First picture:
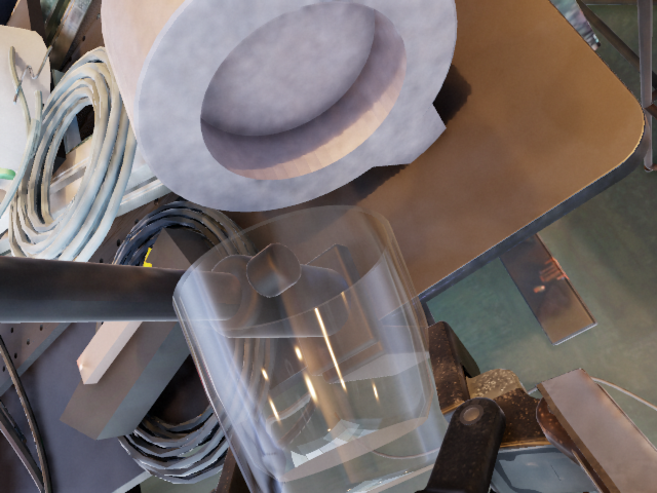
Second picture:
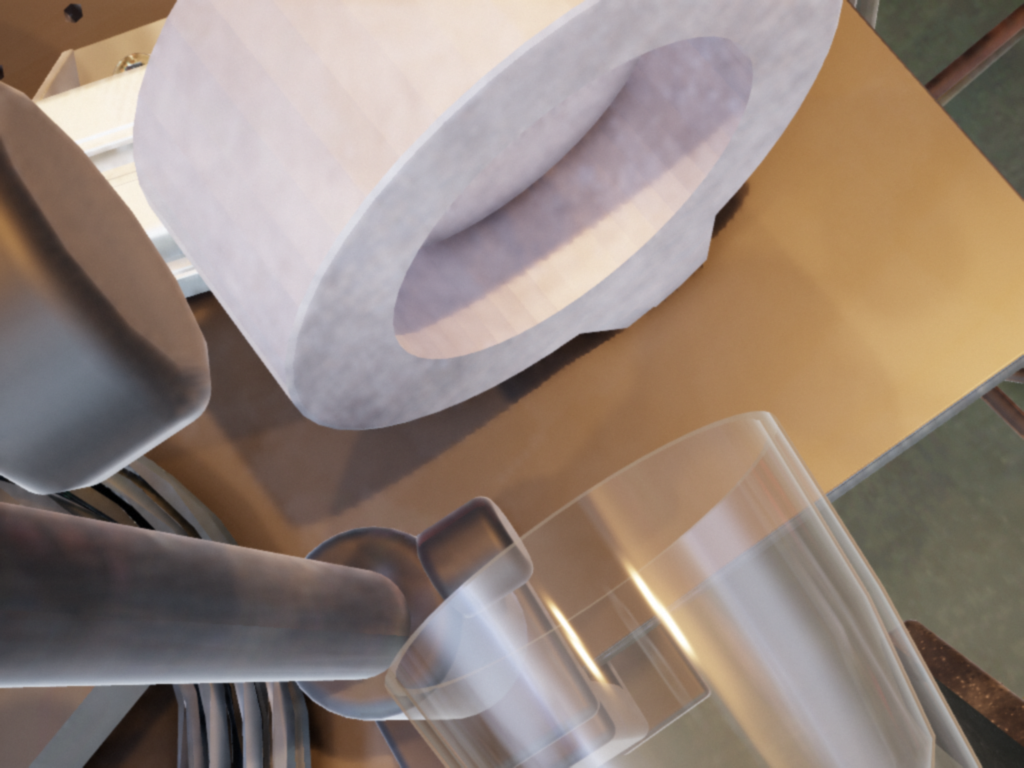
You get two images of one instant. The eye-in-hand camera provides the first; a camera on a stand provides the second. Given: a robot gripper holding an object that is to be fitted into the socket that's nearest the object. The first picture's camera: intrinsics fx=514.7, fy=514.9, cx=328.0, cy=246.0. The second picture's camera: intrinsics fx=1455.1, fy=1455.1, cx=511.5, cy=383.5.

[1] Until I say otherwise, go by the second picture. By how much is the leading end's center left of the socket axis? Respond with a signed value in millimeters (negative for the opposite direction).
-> 36.2

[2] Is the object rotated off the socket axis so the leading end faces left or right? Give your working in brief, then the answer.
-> Leading end at (586, 559)
30 mm back along its center line: (694, 713)
If it were straight, that would be at (702, 708)
The difference has a component of 9.2 px left
At about 6.35 px/mm, that's 9.2 / 6.35 = 1.4 mm
Its rear end leans asin(1.4 / 30) = 3° that way, so its leading end points right
So: Right

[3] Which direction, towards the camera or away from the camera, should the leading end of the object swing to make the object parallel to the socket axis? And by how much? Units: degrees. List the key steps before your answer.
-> Leading end at (586, 559)
30 mm back along its center line: (694, 713)
If it were straight, that would be at (702, 708)
The difference has a component of 0.5 px towards the camera
At about 0.62 px/mm, that's 0.5 / 0.62 = 0.8 mm
Its rear end leans asin(0.8 / 30) = 2° that way, so its leading end points away from the camera
So: Towards, 2°
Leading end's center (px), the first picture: (288, 276)
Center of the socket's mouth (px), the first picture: (308, 104)
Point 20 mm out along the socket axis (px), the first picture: (331, 144)
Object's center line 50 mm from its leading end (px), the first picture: (342, 419)
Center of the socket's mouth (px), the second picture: (577, 209)
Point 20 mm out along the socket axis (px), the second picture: (648, 292)
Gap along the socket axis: 49.9 mm
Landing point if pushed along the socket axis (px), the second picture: (412, 334)
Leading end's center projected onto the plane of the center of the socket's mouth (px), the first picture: (239, 168)

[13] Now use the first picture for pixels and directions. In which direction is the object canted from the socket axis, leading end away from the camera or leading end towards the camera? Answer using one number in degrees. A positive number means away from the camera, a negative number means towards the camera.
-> 0

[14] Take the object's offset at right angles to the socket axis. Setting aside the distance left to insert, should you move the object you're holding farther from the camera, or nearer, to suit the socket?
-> Nearer

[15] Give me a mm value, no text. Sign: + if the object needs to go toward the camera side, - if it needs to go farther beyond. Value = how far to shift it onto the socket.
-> 14.5
